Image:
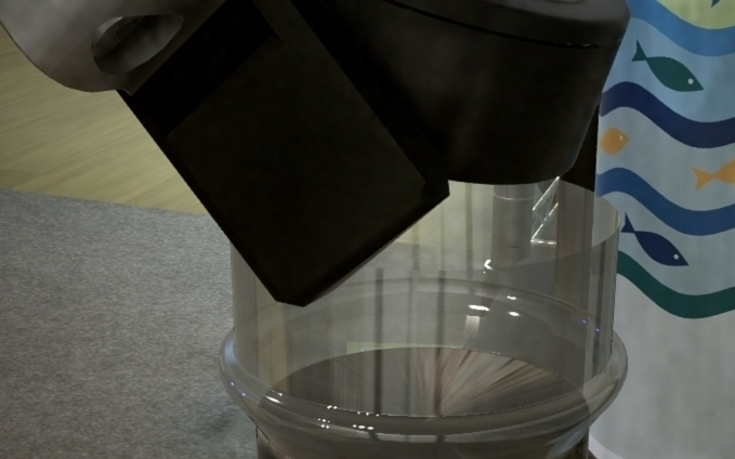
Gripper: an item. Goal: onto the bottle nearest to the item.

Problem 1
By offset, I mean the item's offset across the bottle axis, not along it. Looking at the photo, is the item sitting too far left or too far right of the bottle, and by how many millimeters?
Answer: Too far left, 6.7 mm

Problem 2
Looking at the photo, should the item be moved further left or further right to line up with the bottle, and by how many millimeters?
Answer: Further right, 6.7 mm

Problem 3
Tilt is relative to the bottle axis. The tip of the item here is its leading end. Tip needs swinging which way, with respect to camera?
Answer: Toward the camera.

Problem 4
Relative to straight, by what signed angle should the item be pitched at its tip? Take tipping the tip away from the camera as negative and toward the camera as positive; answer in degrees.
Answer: +7°

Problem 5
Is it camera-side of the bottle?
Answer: No.

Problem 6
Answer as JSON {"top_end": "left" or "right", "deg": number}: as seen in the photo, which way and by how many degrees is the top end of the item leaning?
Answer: {"top_end": "right", "deg": 17}

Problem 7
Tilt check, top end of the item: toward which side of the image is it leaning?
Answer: Right
